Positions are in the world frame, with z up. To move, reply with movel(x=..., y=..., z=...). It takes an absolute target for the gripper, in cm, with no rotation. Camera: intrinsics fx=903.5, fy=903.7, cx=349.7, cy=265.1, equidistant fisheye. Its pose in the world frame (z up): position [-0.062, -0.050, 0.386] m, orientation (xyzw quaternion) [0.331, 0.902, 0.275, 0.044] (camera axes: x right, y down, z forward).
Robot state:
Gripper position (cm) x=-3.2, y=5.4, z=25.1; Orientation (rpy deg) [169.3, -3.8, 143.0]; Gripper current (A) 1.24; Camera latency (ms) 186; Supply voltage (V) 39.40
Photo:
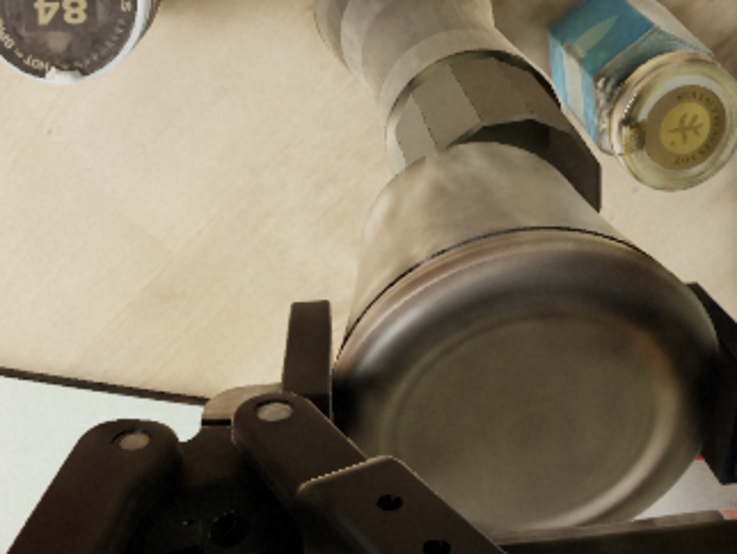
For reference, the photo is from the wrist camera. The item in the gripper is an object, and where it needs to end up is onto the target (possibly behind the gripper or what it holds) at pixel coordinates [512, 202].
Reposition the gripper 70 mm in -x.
movel(x=-10.2, y=5.4, z=25.1)

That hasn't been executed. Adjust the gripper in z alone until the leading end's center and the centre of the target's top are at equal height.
movel(x=-3.2, y=5.4, z=24.0)

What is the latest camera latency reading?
186 ms
